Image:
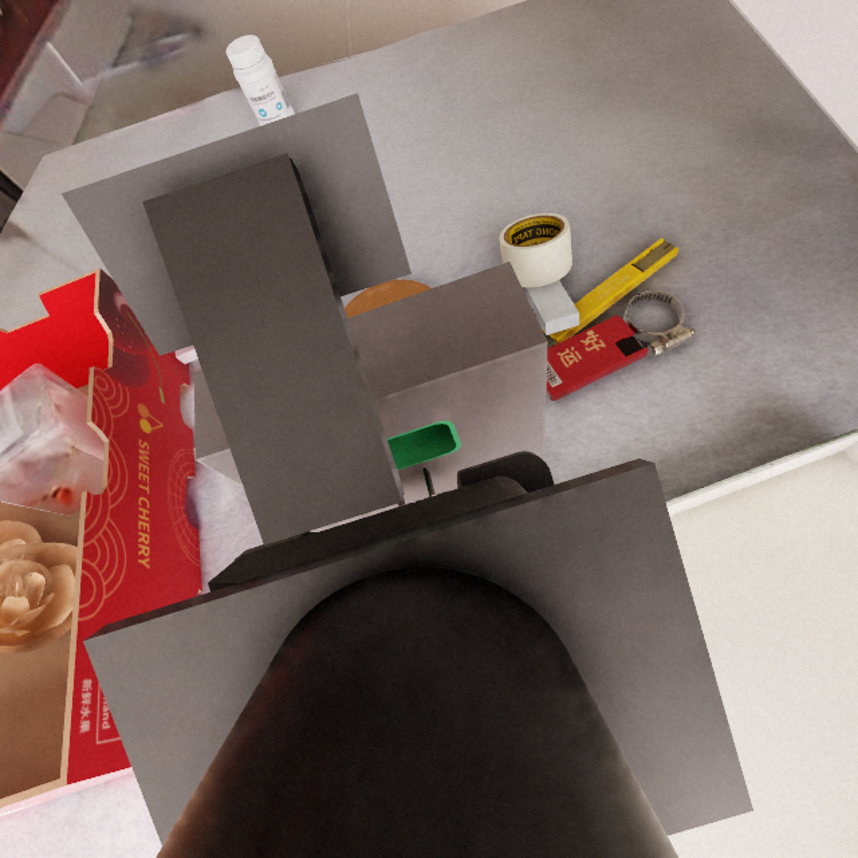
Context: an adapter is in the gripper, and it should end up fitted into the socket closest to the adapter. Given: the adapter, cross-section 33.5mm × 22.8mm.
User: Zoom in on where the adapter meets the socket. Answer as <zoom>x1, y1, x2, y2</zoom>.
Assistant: <zoom>330, 330, 540, 540</zoom>
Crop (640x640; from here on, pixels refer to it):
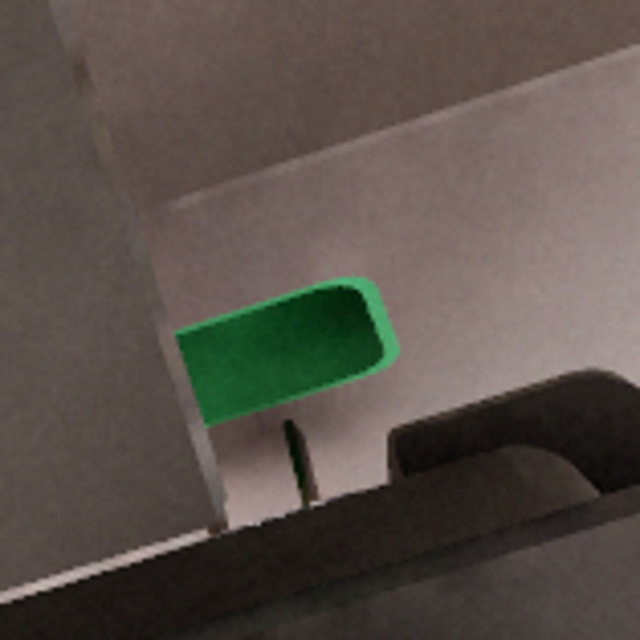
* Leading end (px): [247, 442]
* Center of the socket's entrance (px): [232, 369]
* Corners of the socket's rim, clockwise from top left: [54, 375], [355, 276], [390, 364], [125, 449]
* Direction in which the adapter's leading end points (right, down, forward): [-0.23, -0.85, 0.47]
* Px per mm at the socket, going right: 8.2
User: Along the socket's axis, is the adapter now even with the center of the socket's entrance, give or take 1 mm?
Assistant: Yes
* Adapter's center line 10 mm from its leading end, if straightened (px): [264, 510]
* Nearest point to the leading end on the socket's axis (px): [233, 374]
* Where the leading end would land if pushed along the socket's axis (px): [246, 437]
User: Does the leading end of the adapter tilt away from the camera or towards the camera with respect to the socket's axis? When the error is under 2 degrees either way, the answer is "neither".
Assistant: neither
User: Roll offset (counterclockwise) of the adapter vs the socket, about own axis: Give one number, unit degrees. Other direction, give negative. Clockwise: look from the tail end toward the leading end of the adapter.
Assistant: 3
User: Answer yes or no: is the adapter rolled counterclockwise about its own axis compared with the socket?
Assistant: Yes
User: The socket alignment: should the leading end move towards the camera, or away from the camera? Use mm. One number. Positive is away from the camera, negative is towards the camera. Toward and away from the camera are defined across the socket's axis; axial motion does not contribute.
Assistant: -21.5
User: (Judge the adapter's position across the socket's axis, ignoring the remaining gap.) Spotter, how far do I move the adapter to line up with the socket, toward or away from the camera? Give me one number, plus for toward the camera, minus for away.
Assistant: +21.5 mm
